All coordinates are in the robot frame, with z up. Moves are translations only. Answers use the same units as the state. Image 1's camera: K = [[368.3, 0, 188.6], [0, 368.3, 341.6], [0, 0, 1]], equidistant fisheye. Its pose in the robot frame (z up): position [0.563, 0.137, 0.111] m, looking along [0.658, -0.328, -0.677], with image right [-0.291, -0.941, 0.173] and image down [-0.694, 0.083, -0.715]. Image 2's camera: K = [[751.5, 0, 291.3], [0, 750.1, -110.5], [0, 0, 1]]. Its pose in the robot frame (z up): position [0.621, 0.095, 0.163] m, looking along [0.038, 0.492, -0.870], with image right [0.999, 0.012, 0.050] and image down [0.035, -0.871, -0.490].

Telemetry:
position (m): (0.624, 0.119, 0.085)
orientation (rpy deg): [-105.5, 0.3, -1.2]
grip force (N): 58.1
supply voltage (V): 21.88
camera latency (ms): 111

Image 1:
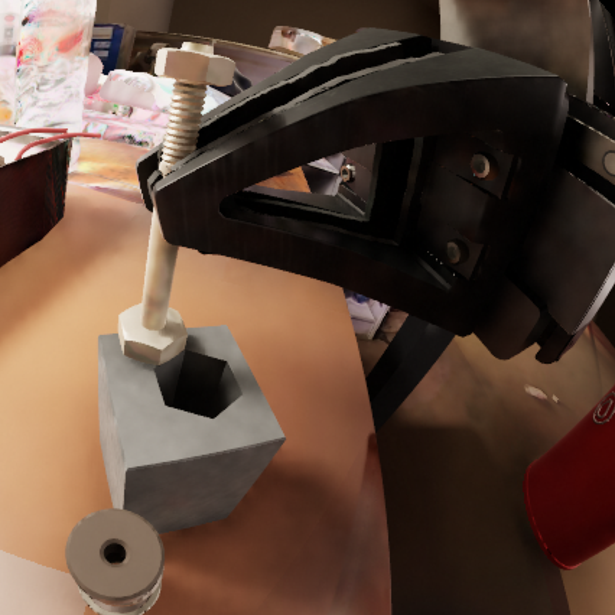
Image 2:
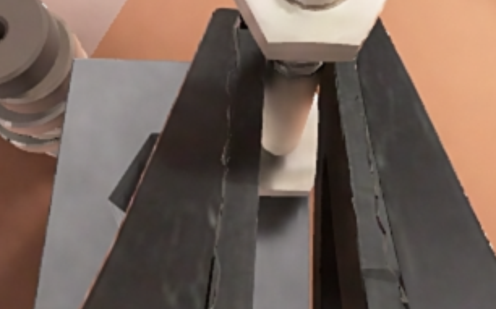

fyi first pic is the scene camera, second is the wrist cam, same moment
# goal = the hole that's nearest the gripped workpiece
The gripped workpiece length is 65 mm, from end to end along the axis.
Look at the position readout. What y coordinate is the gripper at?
0.119

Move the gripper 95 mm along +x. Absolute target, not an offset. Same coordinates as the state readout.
(0.719, 0.119, 0.085)
